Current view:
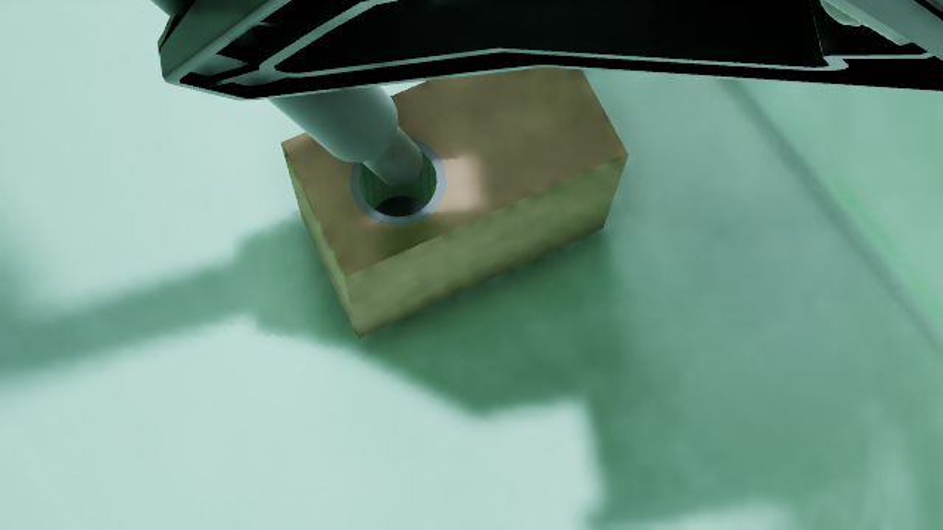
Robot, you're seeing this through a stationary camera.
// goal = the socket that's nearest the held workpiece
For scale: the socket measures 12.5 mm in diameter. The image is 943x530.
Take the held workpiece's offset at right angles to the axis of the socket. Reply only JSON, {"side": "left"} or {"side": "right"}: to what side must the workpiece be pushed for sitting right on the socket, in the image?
{"side": "left"}
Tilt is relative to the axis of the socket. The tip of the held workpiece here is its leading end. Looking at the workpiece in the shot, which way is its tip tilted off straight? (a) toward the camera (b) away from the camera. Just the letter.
b
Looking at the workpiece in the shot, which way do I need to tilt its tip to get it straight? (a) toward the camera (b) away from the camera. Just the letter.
a
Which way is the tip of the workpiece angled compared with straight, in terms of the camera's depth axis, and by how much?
Away from the camera, 6°
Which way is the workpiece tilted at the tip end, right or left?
Right
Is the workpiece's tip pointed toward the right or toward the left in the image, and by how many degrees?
Toward the right, 14°
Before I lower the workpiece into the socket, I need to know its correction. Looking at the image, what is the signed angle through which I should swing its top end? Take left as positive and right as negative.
-14°
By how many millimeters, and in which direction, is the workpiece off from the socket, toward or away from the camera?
1.5 mm away from the camera
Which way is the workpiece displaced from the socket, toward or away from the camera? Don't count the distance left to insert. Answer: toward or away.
away
